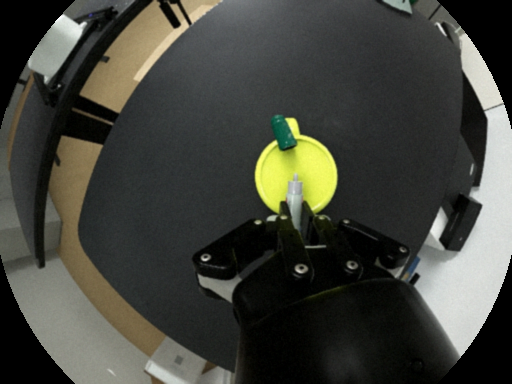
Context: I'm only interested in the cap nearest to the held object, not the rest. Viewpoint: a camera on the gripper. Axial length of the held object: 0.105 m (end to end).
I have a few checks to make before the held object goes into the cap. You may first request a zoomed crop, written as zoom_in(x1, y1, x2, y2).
zoom_in(240, 120, 360, 240)
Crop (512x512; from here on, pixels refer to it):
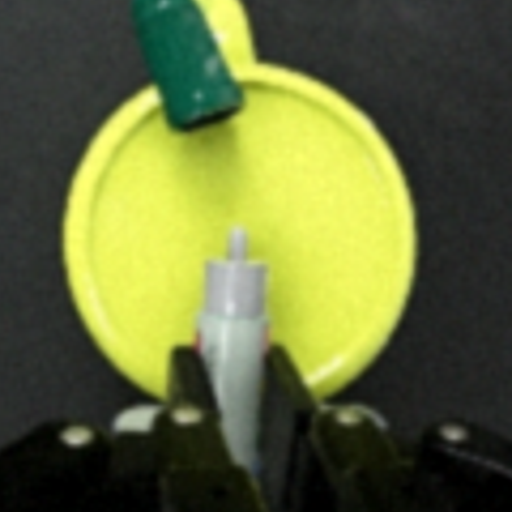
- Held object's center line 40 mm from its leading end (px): (228, 409)
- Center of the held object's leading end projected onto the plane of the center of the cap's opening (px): (197, 120)
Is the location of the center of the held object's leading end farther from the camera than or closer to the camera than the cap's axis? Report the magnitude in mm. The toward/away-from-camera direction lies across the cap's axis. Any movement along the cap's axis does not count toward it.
Unclear from this view: probably between 16.0 mm closer and 8.0 mm farther. I'd look again from closer, or from another side.
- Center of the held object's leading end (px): (238, 226)
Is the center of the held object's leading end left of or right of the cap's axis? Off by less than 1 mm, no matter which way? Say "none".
Left
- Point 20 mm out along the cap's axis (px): (241, 204)
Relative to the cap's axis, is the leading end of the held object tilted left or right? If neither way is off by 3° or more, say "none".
Right
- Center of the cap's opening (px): (209, 120)
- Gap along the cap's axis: 24.6 mm
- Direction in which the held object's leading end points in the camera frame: [0.03, -0.99, -0.13]
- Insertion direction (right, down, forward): [-0.34, -0.94, 0.01]
